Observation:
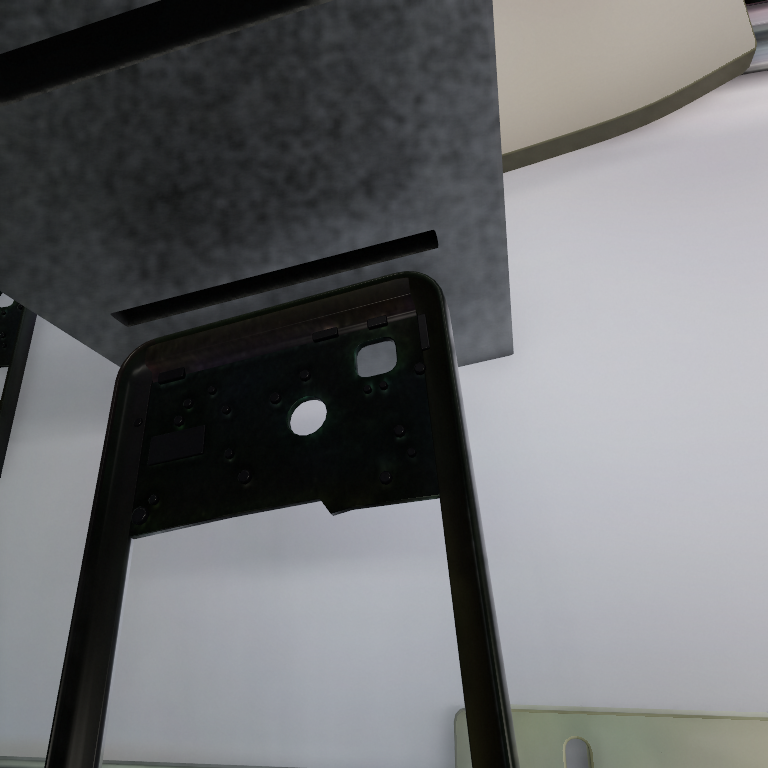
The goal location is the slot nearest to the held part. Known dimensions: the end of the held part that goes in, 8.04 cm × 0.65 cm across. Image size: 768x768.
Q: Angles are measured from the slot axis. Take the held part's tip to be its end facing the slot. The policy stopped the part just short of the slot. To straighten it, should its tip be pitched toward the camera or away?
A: Its tip should be pitched toward the camera.

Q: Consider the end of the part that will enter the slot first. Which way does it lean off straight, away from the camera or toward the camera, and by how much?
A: Away from the camera, 7°

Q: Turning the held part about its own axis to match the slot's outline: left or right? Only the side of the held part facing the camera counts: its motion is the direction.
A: right

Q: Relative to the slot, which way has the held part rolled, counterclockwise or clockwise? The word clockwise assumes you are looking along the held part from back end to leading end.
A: counterclockwise

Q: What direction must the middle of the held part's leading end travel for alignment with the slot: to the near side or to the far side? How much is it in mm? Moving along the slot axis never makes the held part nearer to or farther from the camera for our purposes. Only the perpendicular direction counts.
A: 0.1 mm to the far side

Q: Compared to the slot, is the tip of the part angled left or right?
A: Right.

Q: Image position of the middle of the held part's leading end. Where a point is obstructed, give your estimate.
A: (274, 313)

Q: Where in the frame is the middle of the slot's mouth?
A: (271, 281)

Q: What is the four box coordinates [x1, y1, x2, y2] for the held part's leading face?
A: [136, 265, 423, 355]

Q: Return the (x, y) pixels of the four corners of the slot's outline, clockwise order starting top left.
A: (109, 313), (435, 229), (439, 247), (127, 327)

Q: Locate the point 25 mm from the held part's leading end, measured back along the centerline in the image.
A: (272, 407)

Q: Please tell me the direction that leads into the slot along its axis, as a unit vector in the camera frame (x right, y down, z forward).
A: [-0.15, -0.91, 0.39]

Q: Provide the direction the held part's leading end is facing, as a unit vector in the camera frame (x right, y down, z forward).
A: [-0.07, -0.85, 0.52]

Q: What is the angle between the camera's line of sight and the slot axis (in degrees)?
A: 56

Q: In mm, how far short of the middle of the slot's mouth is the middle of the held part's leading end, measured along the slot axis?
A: 9.0 mm

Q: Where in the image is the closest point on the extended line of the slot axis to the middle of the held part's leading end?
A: (274, 313)

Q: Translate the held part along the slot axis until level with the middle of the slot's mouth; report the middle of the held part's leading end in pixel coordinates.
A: (271, 281)

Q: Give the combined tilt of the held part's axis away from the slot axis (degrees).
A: 9
